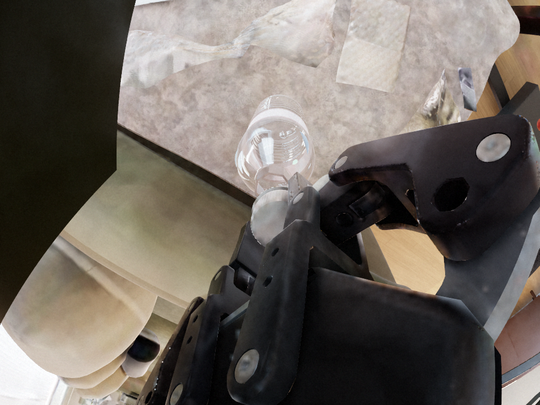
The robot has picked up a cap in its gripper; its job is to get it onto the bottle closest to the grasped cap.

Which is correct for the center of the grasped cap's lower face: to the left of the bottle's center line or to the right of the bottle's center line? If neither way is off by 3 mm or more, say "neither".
right
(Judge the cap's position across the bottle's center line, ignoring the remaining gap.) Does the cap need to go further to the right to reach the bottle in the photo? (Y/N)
N
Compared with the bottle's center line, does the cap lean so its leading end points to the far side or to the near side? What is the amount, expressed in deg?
far side, 12°
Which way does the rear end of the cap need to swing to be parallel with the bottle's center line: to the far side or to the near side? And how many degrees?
far side, 12°
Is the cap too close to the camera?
Yes.
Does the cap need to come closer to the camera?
No.
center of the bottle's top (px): [273, 189]
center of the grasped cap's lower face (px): [280, 213]
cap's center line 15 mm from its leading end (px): [280, 226]
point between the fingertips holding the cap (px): [281, 212]
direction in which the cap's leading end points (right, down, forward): [0.05, -0.37, 0.93]
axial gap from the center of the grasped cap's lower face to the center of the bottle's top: 30.7 mm
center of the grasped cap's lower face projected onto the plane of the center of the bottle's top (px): [281, 184]
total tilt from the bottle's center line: 12°
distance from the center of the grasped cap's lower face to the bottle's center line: 6.5 mm
